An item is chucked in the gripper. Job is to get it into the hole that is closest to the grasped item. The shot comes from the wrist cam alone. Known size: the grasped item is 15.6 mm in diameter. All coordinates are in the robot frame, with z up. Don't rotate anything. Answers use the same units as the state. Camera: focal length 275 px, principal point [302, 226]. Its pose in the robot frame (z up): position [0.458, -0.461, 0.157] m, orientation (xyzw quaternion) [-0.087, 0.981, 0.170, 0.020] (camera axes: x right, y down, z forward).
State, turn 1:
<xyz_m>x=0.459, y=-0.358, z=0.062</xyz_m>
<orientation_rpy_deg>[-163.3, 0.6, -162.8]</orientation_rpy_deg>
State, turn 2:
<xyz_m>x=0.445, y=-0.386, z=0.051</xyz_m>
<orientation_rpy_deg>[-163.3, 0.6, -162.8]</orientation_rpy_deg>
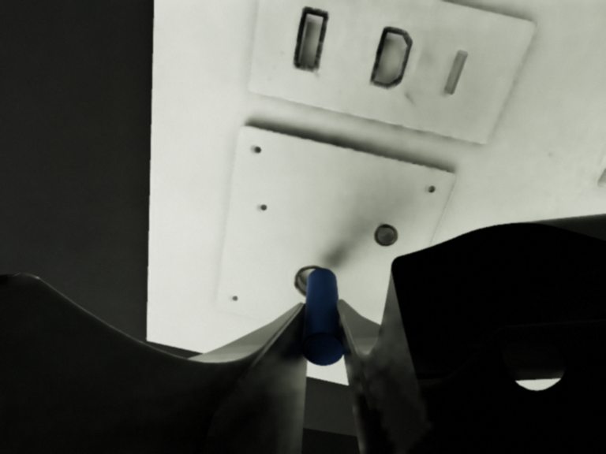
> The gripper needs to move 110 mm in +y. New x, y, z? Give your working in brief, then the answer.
Now at x=0.445, y=-0.386, z=0.051
Move by x=0.000, y=0.110, z=0.000
x: 0.445 + 0.000 = 0.445
y: -0.386 + 0.110 = -0.276
z: 0.051 + 0.000 = 0.051
So: x=0.445, y=-0.276, z=0.051

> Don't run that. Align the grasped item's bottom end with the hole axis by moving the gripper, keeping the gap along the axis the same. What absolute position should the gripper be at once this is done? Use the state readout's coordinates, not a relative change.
x=0.449, y=-0.377, z=0.051
